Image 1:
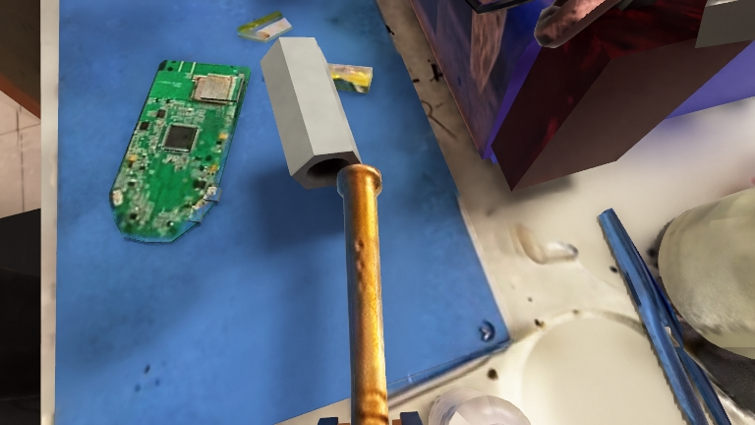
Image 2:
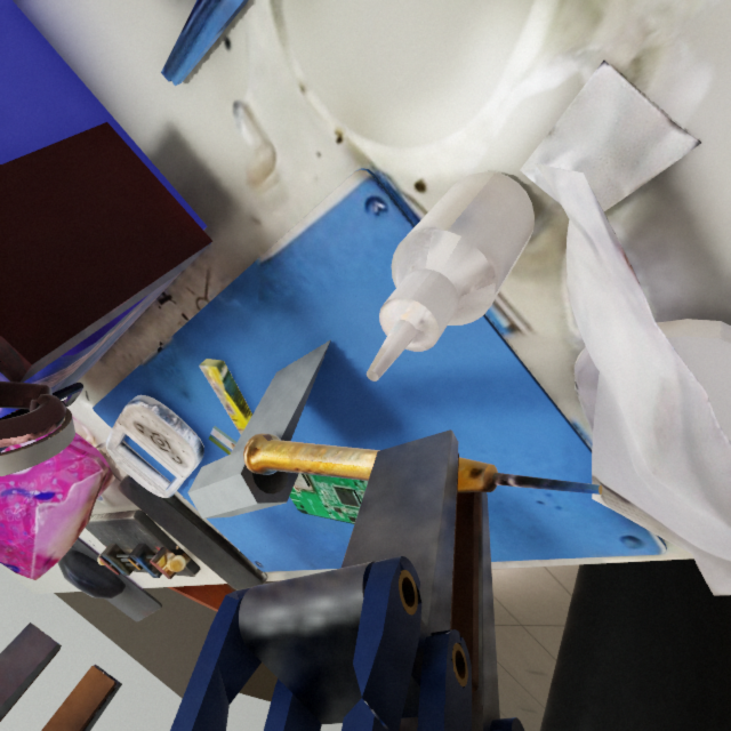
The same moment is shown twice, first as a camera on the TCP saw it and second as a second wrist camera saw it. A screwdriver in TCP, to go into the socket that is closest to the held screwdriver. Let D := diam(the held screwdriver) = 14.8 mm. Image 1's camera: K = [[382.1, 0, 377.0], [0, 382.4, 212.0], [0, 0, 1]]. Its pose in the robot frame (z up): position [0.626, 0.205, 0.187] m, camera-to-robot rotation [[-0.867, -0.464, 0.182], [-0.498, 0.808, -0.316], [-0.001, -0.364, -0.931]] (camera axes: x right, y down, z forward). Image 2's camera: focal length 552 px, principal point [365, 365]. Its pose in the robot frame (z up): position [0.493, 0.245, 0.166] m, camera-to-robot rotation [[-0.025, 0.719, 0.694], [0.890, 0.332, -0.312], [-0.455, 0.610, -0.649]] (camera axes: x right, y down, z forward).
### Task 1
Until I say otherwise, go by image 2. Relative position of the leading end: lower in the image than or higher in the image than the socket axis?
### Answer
Higher
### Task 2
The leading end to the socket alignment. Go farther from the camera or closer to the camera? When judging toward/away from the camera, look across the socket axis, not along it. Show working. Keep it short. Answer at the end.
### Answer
Image 2: leading end at [258, 453], socket at [270, 473]
Image 1: leading end at [358, 173], socket at [328, 171]
Let g be the gap along the axis, d the offset away from image 2's camera, and s the offset downward in image 2
s ≈ -8.7 mm
In image 2 it looks -2.1 mm out along the axis: 0.51 g + 0.86 d + 0.03 s = -2.1
In image 1 it looks 3.6 mm out along the axis: 0.88 g + 0.41 d - 0.24 s = 3.6
Solving: g = 3.8 mm, d = -4.4 mm
Answer: Farther
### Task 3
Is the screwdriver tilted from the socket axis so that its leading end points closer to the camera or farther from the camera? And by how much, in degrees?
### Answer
Closer, 1 deg
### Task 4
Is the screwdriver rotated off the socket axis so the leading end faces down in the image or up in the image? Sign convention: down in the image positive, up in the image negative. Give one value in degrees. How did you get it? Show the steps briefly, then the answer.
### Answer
Leading end at [258, 453]
50 mm back along its center line: [350, 463]
If it were straight, that would be at [335, 421]
The difference has a component of 44.0 px down in the image
At about 3.25 px/mm, that's 44.0 / 3.25 = 13.5 mm
Its tail end leans asin(13.5 / 50) = 16° that way, so its leading end points up in the image
Answer: -16
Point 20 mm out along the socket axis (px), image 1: [344, 223]
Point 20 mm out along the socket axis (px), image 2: [298, 463]
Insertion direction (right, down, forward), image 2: [-0.62, 0.31, 0.72]
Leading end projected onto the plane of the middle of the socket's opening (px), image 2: [253, 455]
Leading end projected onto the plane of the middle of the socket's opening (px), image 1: [355, 163]
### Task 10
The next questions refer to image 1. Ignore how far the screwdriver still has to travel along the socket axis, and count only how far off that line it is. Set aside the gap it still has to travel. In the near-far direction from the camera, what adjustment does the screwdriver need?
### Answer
Move it nearer the camera.
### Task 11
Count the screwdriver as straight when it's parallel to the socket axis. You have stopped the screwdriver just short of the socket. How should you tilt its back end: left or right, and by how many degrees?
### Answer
Right, 14°
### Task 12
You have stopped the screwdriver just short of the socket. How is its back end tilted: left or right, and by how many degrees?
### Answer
Left, 14°
